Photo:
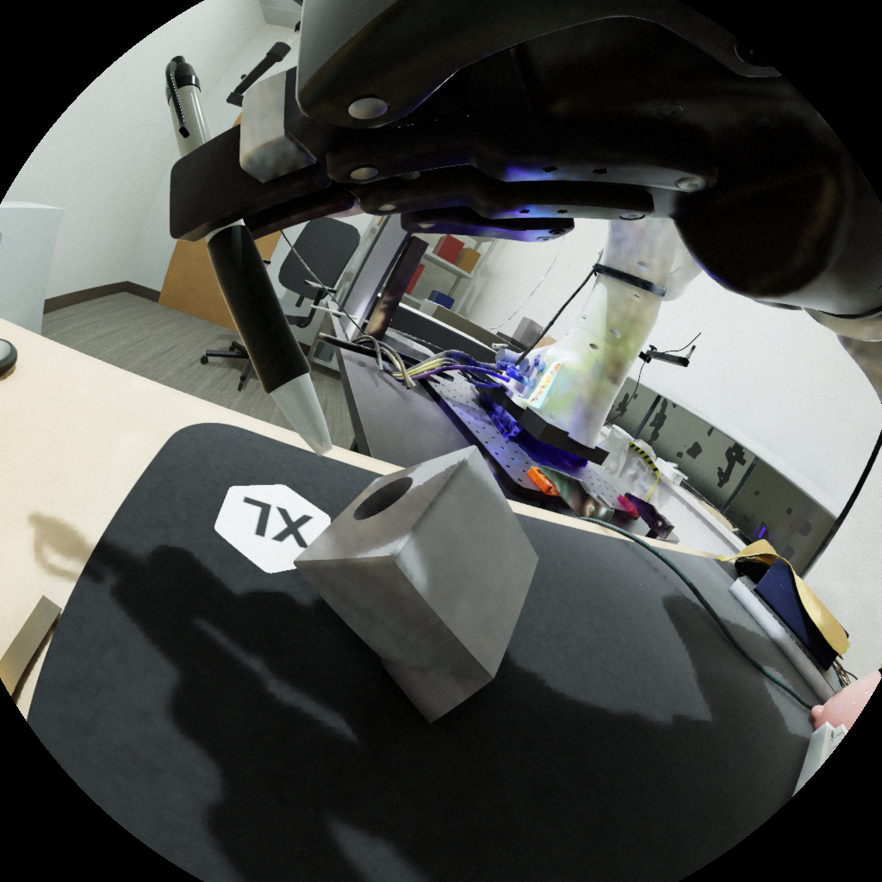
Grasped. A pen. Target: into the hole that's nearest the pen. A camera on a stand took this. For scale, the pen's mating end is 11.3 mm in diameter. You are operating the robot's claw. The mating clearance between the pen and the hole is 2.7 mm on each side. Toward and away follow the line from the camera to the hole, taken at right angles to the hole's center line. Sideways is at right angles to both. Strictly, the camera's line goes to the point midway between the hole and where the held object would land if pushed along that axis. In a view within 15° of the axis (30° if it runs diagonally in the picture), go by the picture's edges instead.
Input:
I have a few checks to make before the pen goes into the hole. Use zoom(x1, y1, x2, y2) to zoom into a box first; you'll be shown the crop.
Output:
zoom(200, 300, 510, 610)
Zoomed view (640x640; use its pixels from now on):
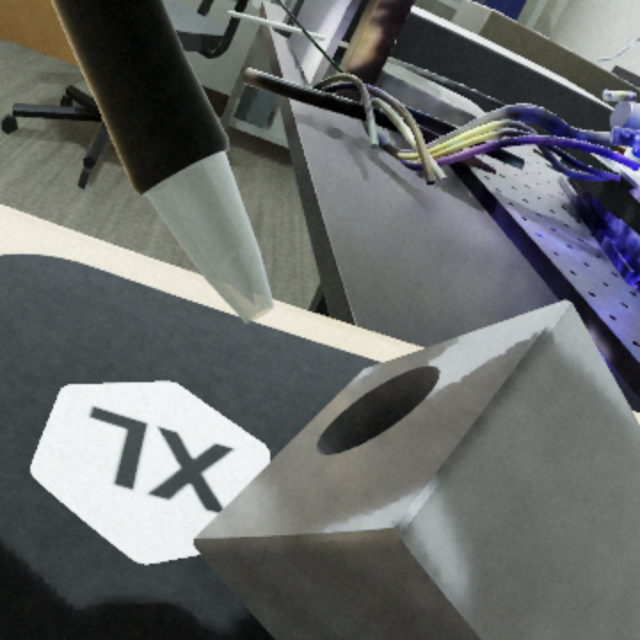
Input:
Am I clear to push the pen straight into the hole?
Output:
Not yet. Tilt the pen's rear end 4 deg to the left and 3 deg further from the camera, pivoting on its leading end. Move the pen 5.0 mm to the right. Then guide it straight in.
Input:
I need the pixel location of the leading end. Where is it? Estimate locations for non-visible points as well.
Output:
(260, 314)
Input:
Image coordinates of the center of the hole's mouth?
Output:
(377, 408)
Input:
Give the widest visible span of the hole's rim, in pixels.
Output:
147
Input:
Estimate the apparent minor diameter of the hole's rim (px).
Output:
42
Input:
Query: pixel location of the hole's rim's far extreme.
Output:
(364, 394)
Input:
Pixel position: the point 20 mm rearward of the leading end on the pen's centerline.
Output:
(173, 147)
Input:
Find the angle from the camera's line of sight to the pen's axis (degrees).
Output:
82
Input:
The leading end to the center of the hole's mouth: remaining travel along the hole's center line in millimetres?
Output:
16.2 mm
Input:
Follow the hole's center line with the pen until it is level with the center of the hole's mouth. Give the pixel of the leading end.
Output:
(342, 436)
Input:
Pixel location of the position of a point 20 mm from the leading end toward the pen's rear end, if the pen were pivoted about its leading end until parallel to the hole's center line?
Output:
(162, 156)
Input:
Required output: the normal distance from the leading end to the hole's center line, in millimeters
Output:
5.1
